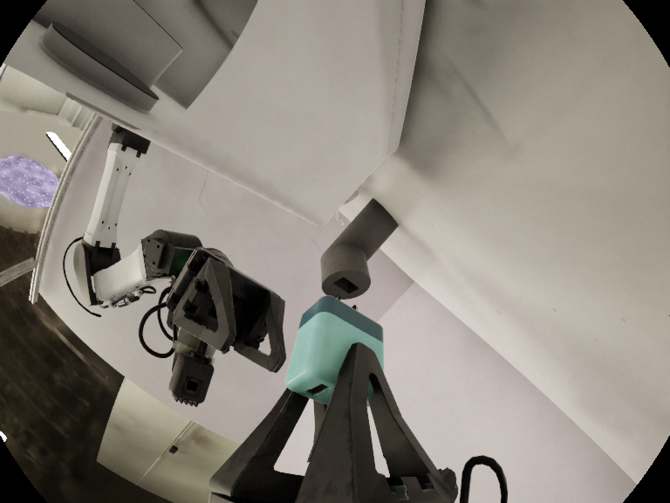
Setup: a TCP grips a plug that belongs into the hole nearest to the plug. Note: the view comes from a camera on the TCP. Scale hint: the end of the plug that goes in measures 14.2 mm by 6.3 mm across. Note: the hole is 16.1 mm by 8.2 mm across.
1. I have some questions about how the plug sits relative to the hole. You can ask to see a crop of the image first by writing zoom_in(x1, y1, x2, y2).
zoom_in(240, 230, 390, 380)
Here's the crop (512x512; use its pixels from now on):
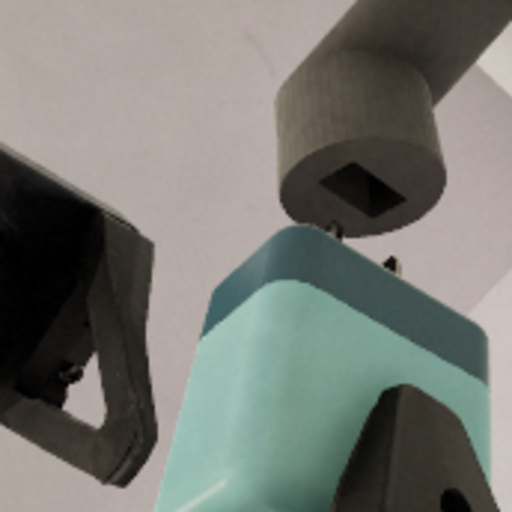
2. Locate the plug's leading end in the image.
[360, 244]
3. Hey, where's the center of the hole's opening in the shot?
[363, 191]
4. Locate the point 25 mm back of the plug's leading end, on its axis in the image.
[347, 357]
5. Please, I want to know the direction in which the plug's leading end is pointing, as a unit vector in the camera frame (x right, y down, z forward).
[0.11, -0.55, 0.83]
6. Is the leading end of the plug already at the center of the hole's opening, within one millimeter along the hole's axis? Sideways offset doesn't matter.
no
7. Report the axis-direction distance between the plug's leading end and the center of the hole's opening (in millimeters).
9.7
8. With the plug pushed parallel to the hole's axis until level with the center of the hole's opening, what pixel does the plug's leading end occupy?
[354, 199]
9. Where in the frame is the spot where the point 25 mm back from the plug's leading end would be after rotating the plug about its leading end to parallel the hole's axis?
[376, 374]
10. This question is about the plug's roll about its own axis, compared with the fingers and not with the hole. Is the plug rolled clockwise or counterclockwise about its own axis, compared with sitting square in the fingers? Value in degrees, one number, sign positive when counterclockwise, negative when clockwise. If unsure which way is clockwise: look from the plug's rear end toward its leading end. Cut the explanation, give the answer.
13
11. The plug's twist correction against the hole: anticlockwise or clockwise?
The twist correction is clockwise.
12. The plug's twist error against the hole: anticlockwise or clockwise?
The twist error is anticlockwise.
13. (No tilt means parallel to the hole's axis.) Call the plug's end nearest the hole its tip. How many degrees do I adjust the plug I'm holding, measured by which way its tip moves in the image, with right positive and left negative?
-9°
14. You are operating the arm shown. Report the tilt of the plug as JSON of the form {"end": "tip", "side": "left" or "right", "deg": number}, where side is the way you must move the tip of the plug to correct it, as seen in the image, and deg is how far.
{"end": "tip", "side": "left", "deg": 9}
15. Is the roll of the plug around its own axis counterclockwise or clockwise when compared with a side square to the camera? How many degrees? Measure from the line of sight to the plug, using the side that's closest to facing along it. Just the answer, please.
34° clockwise
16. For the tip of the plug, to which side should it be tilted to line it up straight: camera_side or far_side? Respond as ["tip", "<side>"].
["tip", "camera_side"]
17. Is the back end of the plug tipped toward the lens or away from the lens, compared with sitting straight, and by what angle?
Toward the lens, 13°
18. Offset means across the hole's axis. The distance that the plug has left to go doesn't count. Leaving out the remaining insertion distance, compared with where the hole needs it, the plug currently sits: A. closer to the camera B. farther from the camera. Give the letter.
B
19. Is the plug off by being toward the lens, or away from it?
Away from the lens, 2.2 mm.
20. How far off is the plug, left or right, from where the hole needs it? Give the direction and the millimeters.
1.7 mm left
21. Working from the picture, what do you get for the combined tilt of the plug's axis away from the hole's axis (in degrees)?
16
